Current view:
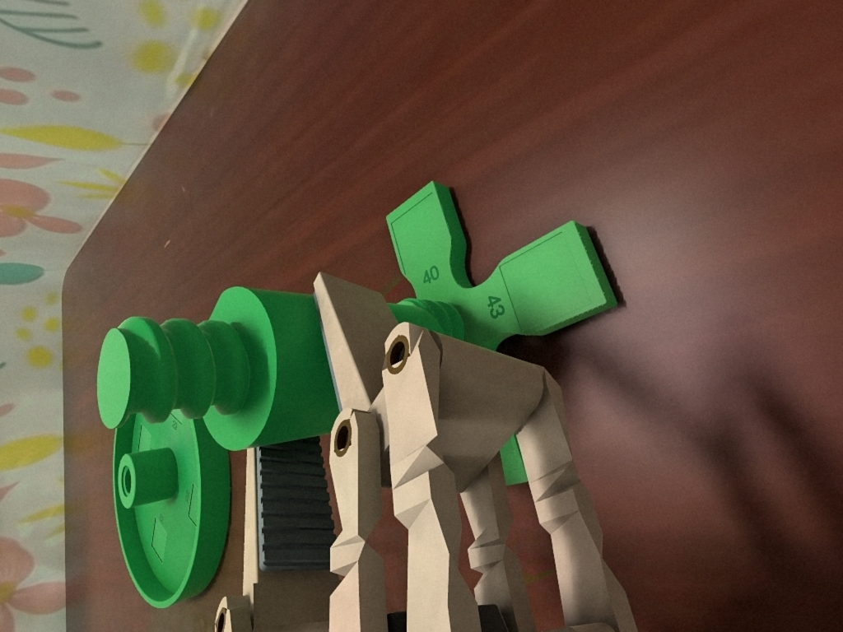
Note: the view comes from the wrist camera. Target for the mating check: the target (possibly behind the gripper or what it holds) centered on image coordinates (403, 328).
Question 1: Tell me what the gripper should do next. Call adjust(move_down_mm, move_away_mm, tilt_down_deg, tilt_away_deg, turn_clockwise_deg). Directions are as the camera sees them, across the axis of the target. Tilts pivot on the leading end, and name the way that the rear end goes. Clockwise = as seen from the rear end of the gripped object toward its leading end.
adjust(-12.4, 3.7, 0, 1, 0)
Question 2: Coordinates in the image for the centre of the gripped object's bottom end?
x=405, y=361
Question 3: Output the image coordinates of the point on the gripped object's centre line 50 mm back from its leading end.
x=288, y=365
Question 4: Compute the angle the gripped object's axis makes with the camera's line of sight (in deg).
42 degrees
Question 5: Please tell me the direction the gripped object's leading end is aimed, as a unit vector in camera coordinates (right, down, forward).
[0.64, 0.05, 0.76]
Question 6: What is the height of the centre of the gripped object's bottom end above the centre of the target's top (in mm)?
3.0 mm
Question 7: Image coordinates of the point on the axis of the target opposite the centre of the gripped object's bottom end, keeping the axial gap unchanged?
x=398, y=328
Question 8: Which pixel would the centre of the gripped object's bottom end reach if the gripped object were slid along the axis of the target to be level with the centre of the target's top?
x=410, y=361
